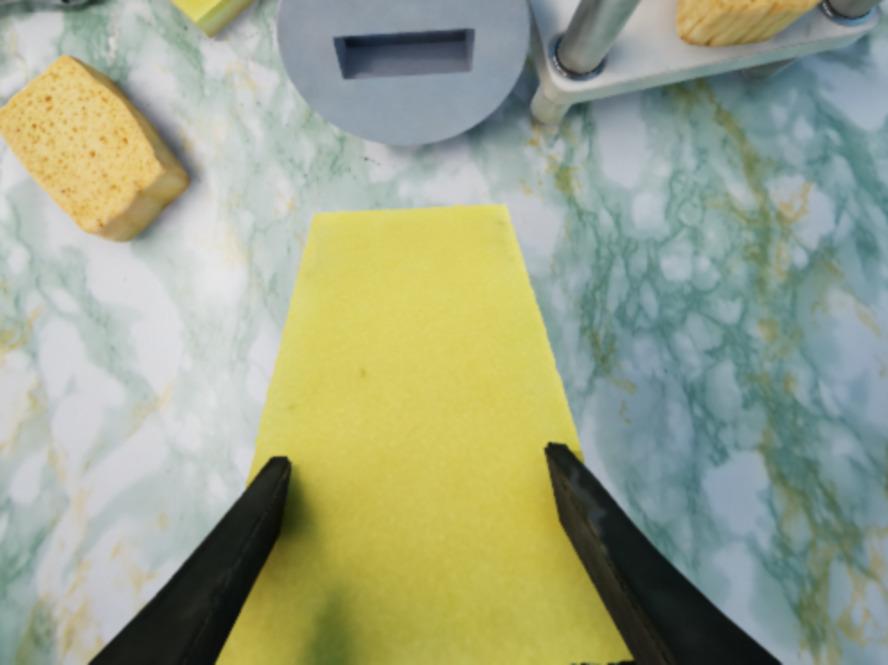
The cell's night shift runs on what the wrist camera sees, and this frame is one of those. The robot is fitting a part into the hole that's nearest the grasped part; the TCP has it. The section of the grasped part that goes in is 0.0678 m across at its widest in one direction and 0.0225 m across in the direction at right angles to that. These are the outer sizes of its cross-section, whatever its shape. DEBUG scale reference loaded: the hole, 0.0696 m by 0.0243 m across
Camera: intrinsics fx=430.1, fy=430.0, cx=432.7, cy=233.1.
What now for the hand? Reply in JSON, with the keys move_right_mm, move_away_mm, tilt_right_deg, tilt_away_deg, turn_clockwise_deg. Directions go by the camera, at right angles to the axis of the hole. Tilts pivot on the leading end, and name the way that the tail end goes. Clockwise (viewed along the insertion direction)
{"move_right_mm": 0.6, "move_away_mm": 0.2, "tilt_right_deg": 0, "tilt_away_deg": 13, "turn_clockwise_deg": -1}
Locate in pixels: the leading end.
(412, 229)
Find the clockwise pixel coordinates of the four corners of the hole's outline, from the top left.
(332, 36), (475, 28), (472, 71), (342, 79)
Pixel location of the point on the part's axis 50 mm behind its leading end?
(416, 349)
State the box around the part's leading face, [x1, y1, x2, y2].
[314, 202, 506, 255]
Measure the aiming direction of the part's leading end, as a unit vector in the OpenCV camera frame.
[-0.06, -0.68, 0.73]
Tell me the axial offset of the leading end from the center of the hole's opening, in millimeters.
109.1 mm
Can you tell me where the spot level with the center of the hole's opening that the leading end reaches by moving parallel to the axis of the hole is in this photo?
(404, 54)
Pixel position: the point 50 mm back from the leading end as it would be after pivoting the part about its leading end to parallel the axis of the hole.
(418, 365)
